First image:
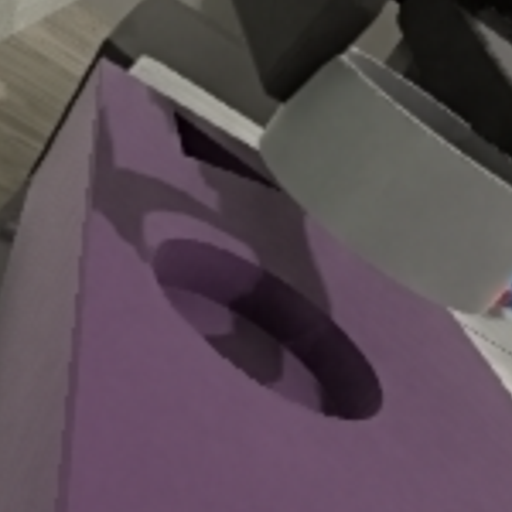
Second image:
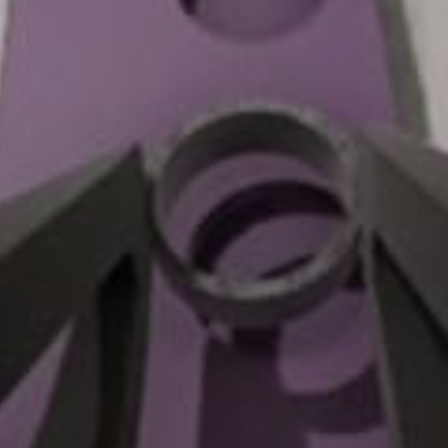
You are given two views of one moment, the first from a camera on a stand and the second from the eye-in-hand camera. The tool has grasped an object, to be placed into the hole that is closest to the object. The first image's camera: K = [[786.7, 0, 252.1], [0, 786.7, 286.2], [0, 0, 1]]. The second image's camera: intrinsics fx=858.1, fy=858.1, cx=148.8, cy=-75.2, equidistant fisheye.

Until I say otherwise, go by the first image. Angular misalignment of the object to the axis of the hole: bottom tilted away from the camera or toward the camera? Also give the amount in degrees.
Away, 4°
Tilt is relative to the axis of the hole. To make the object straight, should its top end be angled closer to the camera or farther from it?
It should be angled farther from the camera.
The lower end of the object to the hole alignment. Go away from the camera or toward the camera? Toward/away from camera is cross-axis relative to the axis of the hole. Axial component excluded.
Toward
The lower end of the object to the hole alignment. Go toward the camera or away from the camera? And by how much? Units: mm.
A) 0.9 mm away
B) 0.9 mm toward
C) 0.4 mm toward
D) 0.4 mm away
B
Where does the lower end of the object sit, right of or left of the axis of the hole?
Right
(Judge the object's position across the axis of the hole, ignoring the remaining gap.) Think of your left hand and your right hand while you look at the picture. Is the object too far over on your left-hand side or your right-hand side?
It's too far over on the right-hand side.
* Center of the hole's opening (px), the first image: (271, 322)
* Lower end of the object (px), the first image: (375, 218)
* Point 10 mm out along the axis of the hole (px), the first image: (327, 244)
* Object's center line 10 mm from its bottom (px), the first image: (441, 133)
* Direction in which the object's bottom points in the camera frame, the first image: [-0.55, 0.74, 0.39]
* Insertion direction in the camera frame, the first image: [-0.55, 0.77, 0.32]
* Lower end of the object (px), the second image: (256, 230)
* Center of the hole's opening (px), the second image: (279, 265)
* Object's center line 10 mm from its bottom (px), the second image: (252, 195)
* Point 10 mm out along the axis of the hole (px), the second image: (276, 242)
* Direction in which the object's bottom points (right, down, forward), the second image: [0.16, 0.71, 0.68]
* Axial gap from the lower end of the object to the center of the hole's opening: 14.7 mm
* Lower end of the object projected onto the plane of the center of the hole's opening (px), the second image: (262, 265)
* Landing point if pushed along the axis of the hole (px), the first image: (290, 332)
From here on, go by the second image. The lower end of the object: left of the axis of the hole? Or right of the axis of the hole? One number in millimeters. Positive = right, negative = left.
-2.4
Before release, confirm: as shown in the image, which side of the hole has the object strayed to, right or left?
Left
